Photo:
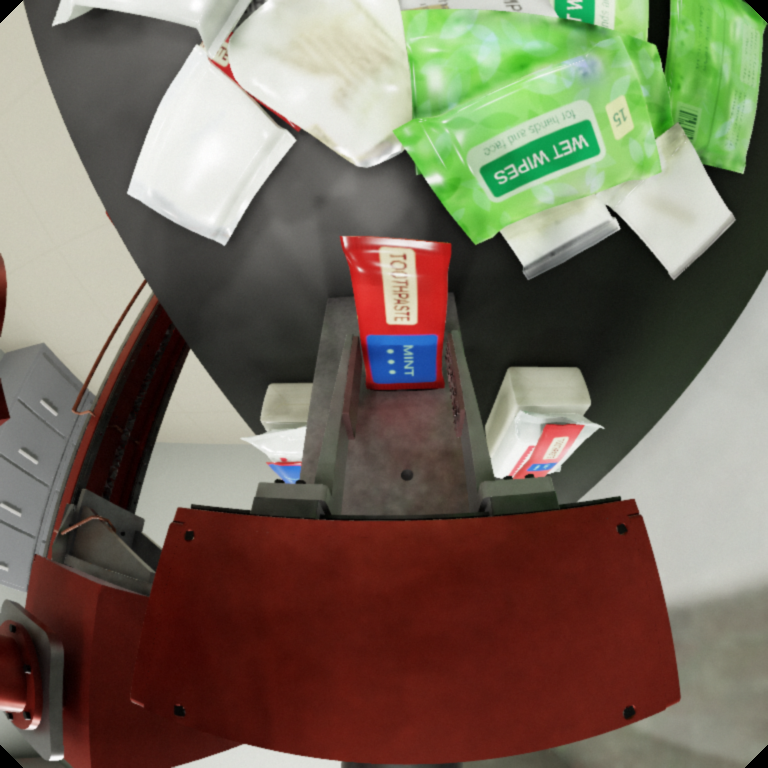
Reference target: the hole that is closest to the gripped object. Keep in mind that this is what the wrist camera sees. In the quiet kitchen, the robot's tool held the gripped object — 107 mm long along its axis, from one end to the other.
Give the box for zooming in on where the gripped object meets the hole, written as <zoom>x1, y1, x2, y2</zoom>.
<zoom>250, 190, 510, 450</zoom>
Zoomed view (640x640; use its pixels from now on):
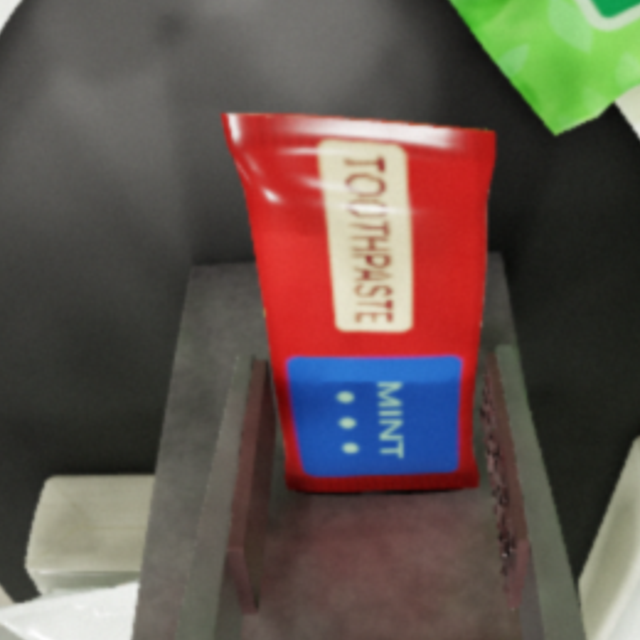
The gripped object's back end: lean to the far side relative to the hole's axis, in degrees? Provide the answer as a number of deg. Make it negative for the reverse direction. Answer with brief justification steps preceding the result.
If it were straight, the gripped object would be seen about 35° from end-on
It's seen about 36° from end-on
Its back end leans 36 - 35 = 1° to the far side, so its leading end points to the near side
Answer: 1
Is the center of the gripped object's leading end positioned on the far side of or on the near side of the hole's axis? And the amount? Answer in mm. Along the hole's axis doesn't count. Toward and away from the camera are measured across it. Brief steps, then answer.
Leading end at (382, 489), hole at (382, 484)
Gap along the axis ≈ 1.5 mm
Pushed straight in, it lands at (383, 492)
Its miss has a component of 8.0 px to the near side
Scale that way ≈ 3.25 px/mm
Offset = 8.0 / 3.25 = 2.5 mm
Answer: 2.5 mm to the near side
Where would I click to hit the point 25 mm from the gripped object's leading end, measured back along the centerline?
(378, 425)
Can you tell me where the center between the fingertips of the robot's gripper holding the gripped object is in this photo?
(376, 388)
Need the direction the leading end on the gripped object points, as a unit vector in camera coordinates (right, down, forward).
[0.09, 0.59, 0.80]
